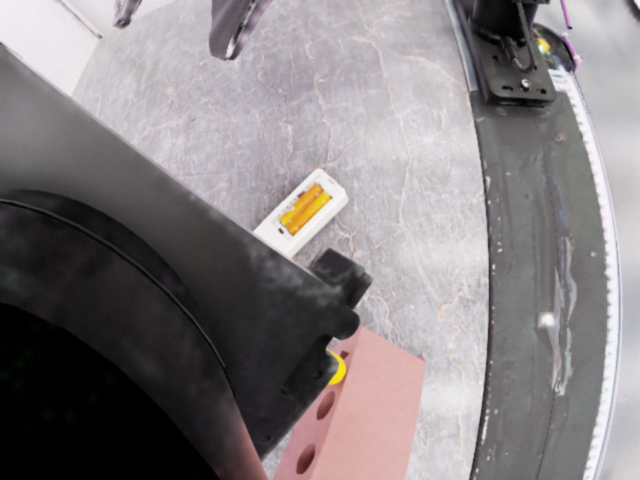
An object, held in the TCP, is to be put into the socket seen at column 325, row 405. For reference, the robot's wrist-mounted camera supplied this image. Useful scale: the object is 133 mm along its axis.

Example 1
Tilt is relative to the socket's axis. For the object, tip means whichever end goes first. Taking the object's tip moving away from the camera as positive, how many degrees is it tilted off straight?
13°
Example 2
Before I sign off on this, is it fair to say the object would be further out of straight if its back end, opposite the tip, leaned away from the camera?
No
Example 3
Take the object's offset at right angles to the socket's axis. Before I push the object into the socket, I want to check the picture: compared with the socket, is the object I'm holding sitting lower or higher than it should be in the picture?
higher
